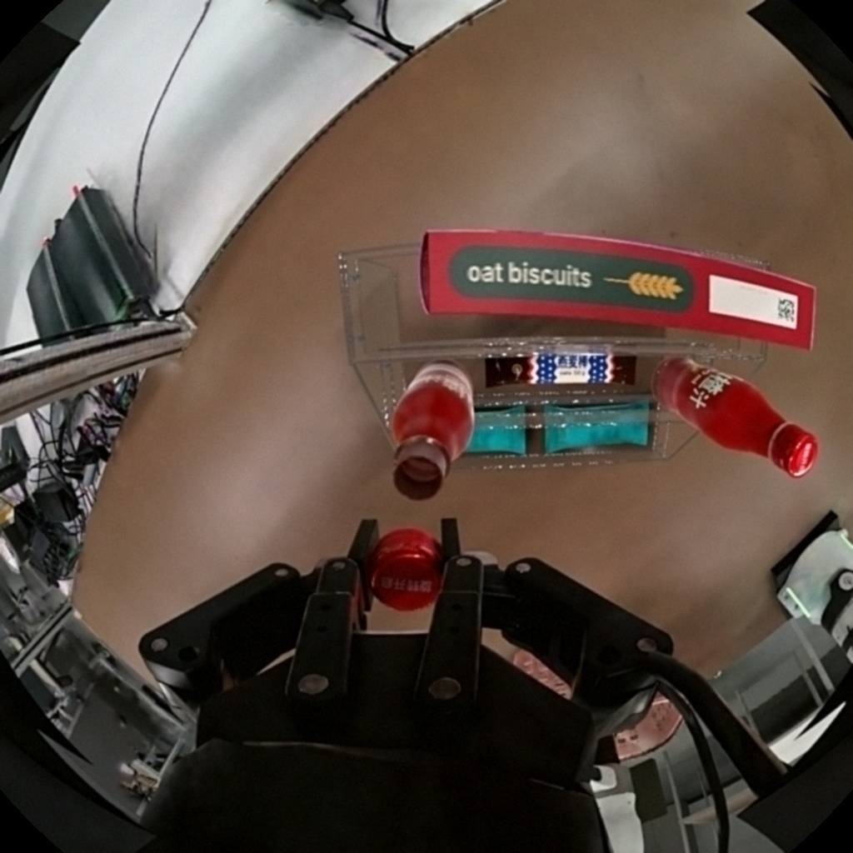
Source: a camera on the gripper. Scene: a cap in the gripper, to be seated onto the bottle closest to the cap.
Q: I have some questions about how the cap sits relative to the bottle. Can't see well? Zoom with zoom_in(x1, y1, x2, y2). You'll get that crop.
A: zoom_in(300, 390, 550, 640)
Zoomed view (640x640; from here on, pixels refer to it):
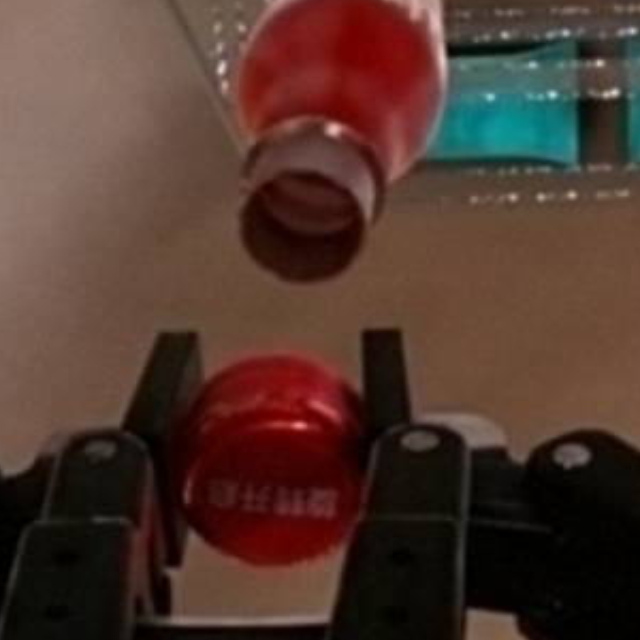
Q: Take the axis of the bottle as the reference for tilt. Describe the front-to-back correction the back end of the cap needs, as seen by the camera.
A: Leaning away from the camera
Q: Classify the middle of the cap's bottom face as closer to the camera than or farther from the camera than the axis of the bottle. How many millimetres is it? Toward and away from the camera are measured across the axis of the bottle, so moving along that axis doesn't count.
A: 16 mm farther
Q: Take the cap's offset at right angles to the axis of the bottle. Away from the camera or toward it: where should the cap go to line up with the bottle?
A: Toward it
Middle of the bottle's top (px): (301, 228)
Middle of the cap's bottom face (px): (278, 431)
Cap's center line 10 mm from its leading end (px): (276, 464)
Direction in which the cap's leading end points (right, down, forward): [0.00, -0.17, 0.99]
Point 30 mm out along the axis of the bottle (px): (275, 318)
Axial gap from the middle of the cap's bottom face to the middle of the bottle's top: 37 mm
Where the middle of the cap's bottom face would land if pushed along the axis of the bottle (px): (308, 308)
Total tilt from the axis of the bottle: 11.7 degrees
